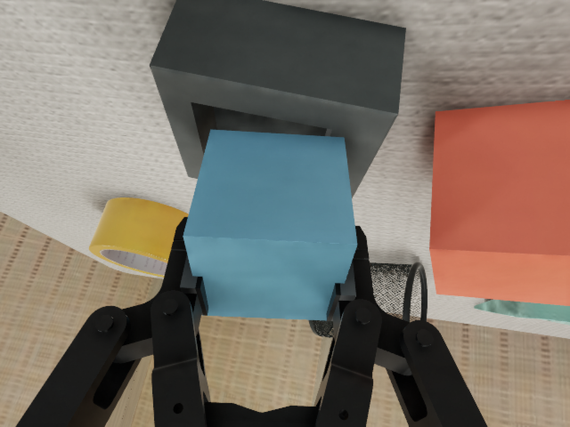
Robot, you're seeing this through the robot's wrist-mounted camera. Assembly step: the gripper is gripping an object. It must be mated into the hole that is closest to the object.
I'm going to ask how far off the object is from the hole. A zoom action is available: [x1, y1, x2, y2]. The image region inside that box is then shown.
[160, 30, 460, 330]
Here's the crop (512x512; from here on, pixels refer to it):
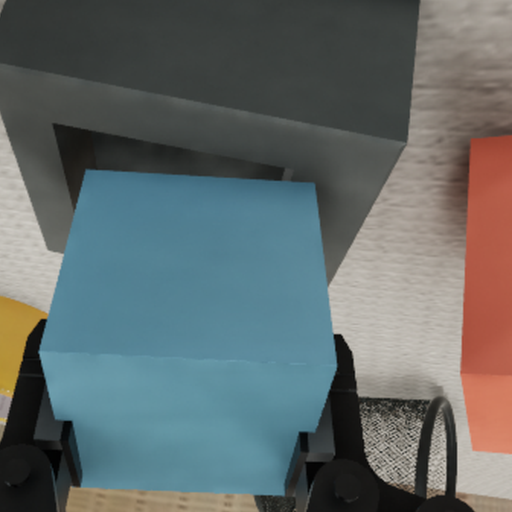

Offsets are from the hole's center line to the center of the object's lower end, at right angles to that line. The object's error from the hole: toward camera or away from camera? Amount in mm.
Toward camera, 1.5 mm.

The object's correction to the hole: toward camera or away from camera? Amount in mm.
Away from camera, 1.5 mm.

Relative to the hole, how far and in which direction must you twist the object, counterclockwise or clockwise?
Twist it 3° clockwise.

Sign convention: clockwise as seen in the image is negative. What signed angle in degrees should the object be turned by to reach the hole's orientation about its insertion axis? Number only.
-3

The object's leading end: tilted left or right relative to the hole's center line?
Left

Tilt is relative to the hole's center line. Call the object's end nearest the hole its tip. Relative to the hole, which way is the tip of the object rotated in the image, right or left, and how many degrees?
Left, 6 degrees
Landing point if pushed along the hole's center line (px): (205, 216)
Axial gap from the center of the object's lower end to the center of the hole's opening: 12.2 mm
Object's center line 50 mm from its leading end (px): (185, 436)
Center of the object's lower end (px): (196, 257)

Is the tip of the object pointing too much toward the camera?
No

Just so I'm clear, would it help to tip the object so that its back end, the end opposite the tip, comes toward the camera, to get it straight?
No
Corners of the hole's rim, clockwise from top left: (52, 122), (293, 169), (260, 276), (80, 241)
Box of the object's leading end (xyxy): [85, 168, 314, 328]
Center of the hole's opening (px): (171, 210)
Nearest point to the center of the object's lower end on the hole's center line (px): (161, 252)
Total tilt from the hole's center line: 20°
